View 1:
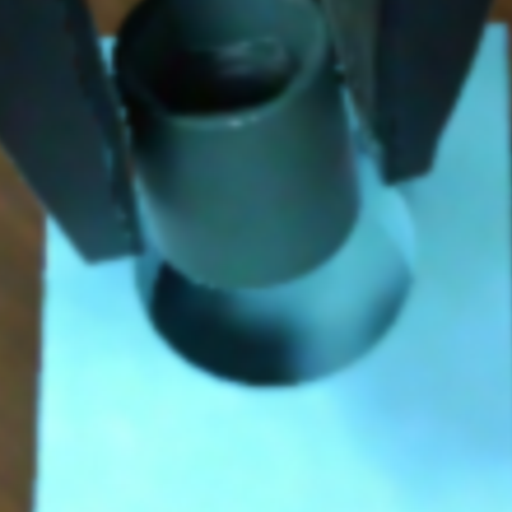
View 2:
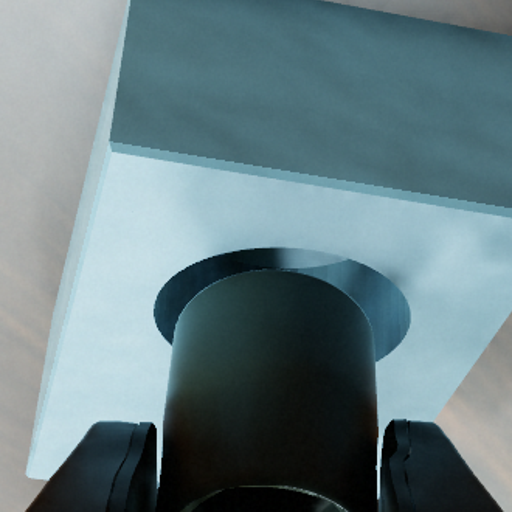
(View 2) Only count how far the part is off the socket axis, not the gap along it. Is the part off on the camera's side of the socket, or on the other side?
the camera's side
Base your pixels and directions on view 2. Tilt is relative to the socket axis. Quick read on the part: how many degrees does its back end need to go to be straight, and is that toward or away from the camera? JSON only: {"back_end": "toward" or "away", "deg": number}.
{"back_end": "away", "deg": 15}
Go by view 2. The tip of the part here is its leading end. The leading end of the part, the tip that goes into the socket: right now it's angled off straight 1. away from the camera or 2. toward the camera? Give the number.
1
